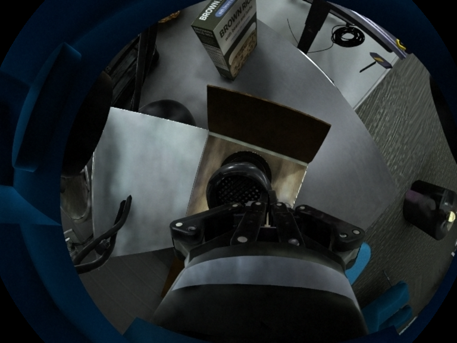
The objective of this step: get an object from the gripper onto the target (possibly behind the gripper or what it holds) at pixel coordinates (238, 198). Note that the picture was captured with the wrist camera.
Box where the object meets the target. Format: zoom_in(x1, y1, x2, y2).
zoom_in(180, 140, 290, 250)
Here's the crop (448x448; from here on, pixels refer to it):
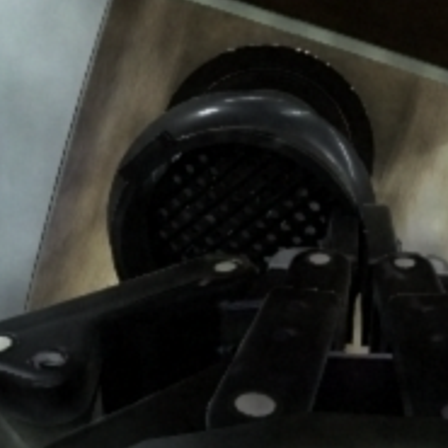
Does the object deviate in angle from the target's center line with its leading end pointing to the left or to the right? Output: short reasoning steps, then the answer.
Leading end at [248, 231]
10 mm back along its center line: [238, 246]
If it were straight, that would be at [245, 242]
The difference has a component of 6.2 px to the left
At about 3.77 px/mm, that's 6.2 / 3.77 = 1.6 mm
Its tail end leans asin(1.6 / 10) = 9° that way, so its leading end points to the right
Answer: Right
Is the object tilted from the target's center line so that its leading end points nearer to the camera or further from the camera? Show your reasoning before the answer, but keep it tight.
Leading end at [248, 231]
10 mm back along its center line: [238, 246]
If it were straight, that would be at [245, 242]
The difference has a component of 6.3 px further from the camera
At about 3.56 px/mm, that's 6.3 / 3.56 = 1.8 mm
Its tail end leans asin(1.8 / 10) = 10° that way, so its leading end points nearer to the camera
Answer: Nearer
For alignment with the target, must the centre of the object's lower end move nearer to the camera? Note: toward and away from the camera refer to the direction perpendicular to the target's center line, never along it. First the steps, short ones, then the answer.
Leading end at [248, 231], target at [240, 237]
Gap along the axis ≈ 11.9 mm
Pushed straight on, it lands at [252, 219]
Its miss has a component of 20.9 px nearer to the camera
Scale that way ≈ 3.22 px/mm
Offset = 20.9 / 3.22 = 6.5 mm
Answer: No
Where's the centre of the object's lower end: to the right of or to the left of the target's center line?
Right
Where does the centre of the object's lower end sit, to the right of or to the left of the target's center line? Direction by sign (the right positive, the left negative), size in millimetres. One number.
1.7
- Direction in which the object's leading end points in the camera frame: [0.35, -0.27, 0.90]
